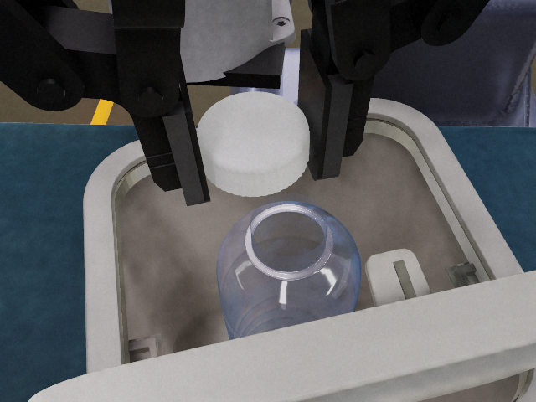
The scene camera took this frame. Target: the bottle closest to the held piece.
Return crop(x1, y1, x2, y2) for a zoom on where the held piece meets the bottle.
crop(120, 110, 410, 400)
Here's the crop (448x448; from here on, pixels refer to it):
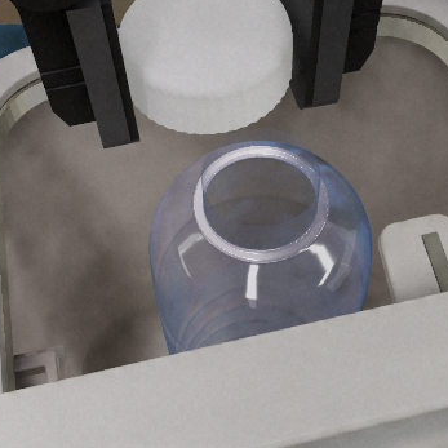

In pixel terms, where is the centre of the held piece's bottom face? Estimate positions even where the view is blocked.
(207, 69)

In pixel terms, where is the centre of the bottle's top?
(260, 199)

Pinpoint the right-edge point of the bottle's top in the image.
(330, 197)

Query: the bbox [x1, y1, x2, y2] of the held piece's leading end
[123, 10, 291, 135]

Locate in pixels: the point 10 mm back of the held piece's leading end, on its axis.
(204, 31)

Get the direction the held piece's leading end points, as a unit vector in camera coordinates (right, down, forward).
[0.03, 0.61, 0.79]

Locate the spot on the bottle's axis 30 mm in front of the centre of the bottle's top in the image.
(260, 115)

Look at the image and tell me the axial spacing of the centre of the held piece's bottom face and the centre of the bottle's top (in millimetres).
39.0 mm

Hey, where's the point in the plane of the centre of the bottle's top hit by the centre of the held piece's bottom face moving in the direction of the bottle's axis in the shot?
(216, 184)

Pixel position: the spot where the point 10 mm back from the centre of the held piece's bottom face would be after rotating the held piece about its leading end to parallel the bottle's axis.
(204, 31)

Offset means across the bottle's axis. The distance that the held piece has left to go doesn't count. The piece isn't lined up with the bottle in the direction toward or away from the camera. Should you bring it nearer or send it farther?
Nearer

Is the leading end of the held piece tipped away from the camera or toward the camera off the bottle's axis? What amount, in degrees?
0°
